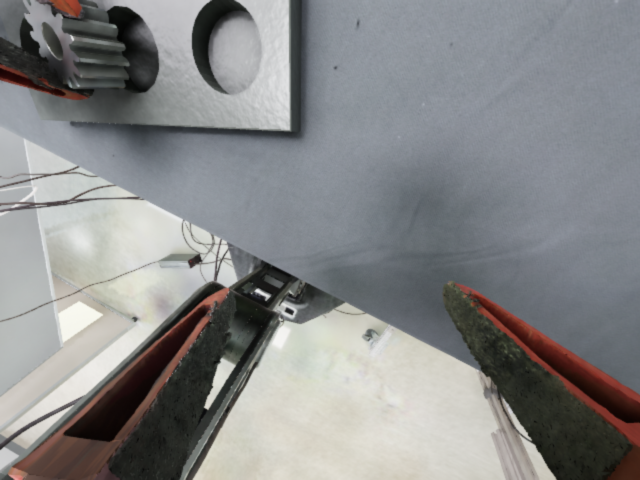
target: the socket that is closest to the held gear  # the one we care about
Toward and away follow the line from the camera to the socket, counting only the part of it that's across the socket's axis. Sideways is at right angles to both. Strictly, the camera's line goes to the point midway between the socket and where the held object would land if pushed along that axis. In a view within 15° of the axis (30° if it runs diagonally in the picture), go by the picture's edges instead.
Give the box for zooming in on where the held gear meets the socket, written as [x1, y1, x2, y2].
[20, 0, 190, 170]
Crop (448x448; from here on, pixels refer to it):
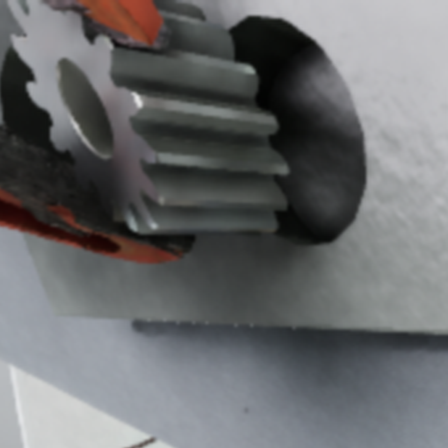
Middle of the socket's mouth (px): (285, 137)
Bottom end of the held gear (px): (225, 128)
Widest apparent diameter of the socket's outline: 240 px
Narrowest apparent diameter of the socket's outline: 146 px
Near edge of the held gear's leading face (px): (286, 151)
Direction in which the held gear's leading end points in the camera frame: [0.45, -0.46, 0.77]
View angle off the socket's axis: 48°
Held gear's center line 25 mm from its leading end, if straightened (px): (94, 87)
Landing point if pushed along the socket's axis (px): (255, 138)
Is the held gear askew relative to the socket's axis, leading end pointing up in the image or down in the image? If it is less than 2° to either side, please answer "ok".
Up
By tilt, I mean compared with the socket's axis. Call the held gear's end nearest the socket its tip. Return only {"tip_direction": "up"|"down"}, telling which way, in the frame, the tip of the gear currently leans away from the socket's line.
{"tip_direction": "up"}
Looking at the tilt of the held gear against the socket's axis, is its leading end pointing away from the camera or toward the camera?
Toward
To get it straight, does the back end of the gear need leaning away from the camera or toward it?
Toward the camera
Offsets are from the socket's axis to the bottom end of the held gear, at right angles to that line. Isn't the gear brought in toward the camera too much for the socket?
No
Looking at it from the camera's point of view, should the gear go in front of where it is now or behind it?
front
